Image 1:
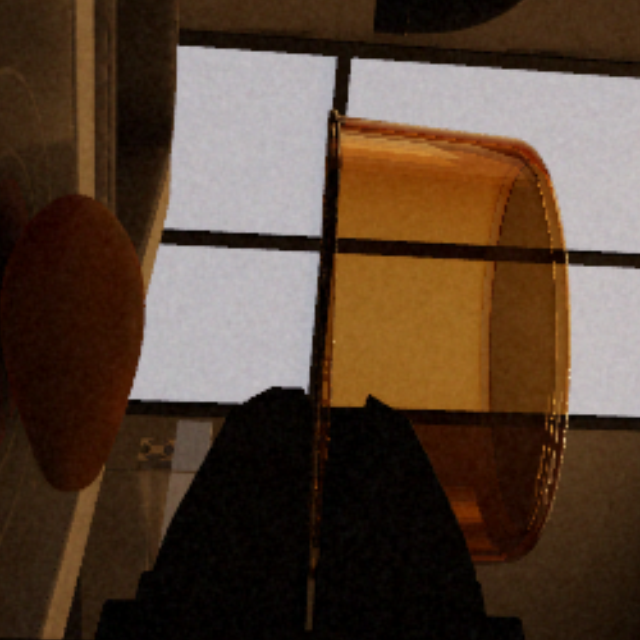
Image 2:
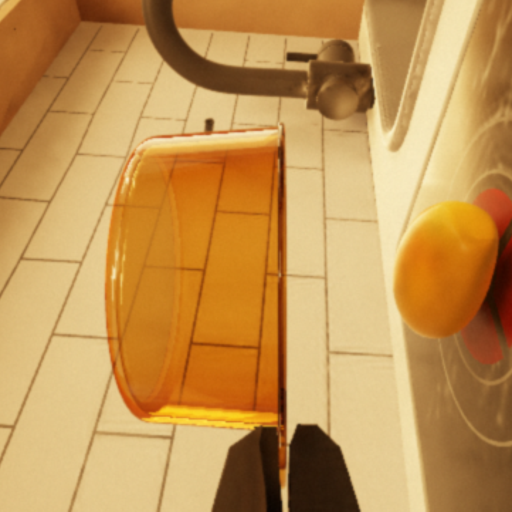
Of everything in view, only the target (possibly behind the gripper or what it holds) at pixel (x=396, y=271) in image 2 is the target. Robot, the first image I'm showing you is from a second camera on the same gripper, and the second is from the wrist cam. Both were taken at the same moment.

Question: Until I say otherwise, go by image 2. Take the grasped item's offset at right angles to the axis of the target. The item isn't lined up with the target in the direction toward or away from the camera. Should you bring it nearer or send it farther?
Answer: Farther

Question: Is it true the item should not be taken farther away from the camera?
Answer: No

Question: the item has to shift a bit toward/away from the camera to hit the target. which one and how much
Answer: away, 2 mm

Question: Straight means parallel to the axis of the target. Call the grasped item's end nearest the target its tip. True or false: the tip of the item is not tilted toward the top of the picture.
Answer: False

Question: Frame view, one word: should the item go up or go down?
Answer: up

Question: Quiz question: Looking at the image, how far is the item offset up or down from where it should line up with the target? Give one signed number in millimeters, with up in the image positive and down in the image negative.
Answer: -3 mm

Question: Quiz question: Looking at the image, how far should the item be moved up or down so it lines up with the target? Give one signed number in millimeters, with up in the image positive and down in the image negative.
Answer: +3 mm
